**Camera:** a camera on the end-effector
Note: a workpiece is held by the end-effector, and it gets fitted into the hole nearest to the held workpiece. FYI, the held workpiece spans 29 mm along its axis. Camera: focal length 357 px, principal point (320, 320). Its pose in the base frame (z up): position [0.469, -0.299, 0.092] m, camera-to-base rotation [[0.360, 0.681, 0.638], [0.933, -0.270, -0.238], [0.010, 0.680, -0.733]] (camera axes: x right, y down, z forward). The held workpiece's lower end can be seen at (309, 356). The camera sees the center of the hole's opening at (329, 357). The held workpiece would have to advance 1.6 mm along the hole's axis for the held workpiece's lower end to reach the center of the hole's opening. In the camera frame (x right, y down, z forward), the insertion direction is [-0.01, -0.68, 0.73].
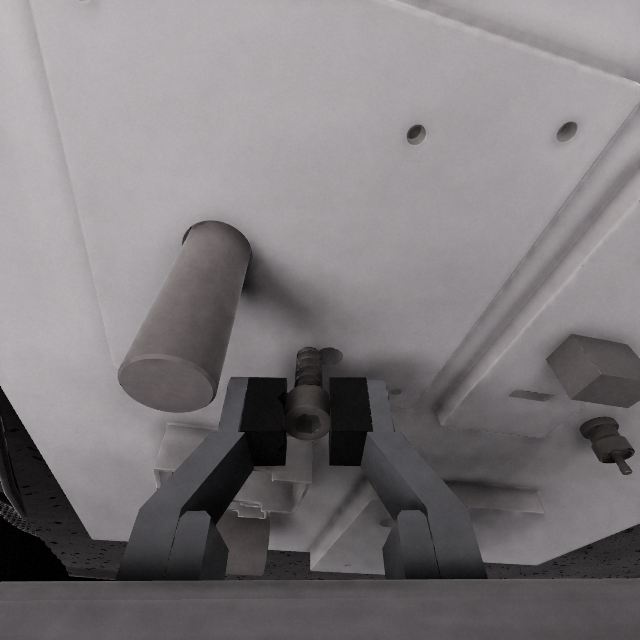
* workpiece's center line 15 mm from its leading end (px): (308, 388)
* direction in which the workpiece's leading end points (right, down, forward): [-0.01, -0.52, 0.86]
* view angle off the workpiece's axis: 37°
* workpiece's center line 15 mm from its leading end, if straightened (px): (308, 395)
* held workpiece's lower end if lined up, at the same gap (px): (329, 360)
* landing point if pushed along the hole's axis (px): (309, 352)
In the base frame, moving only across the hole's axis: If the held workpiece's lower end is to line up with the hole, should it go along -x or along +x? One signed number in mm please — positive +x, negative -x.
+4
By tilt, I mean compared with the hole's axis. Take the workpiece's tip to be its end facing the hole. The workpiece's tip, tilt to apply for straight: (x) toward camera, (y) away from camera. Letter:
x
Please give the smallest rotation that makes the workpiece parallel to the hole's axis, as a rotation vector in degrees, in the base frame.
[4, 11, 0]
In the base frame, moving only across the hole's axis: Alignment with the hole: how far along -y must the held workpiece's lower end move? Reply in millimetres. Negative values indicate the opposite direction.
-5
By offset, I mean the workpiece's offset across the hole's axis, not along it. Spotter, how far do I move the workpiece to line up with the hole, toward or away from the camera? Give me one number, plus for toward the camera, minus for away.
-2 mm
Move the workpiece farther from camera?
Yes
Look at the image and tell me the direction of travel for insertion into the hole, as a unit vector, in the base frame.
[0.00, 0.00, -1.00]
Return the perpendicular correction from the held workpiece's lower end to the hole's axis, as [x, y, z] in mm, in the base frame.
[4.4, 5.3, 0.0]
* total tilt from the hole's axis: 12°
